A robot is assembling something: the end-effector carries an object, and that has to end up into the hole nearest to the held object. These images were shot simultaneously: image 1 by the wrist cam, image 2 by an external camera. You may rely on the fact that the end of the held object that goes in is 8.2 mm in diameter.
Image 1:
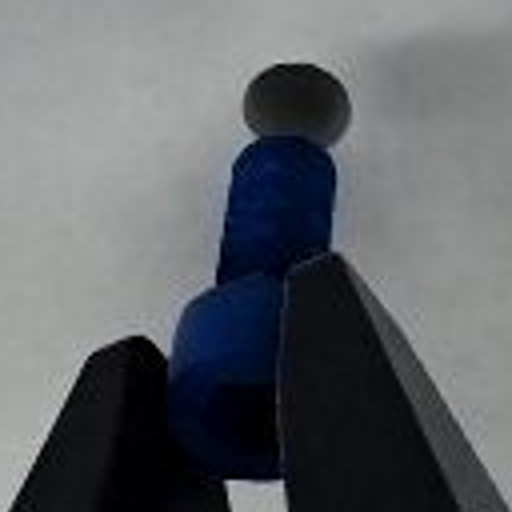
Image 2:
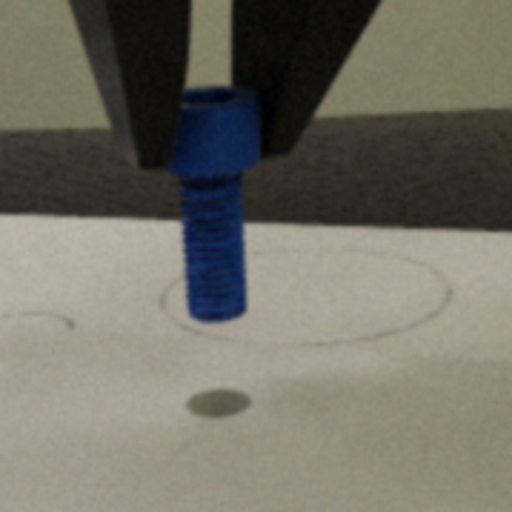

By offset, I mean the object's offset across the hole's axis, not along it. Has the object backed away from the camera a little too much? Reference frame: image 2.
Yes

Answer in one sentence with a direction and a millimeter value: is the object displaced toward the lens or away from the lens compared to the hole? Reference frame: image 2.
It is displaced 2.4 mm away from the lens.

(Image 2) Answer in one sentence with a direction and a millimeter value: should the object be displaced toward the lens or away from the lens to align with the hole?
It should be displaced 2.4 mm toward the lens.

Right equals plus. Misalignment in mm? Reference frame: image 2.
0.7 mm

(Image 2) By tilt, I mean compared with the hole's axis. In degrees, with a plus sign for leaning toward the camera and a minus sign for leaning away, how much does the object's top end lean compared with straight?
+3.5°

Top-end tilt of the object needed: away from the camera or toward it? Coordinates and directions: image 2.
The top end needs tilting 3.5° away from the camera.

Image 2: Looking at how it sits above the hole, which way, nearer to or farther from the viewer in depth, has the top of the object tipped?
Toward the viewer
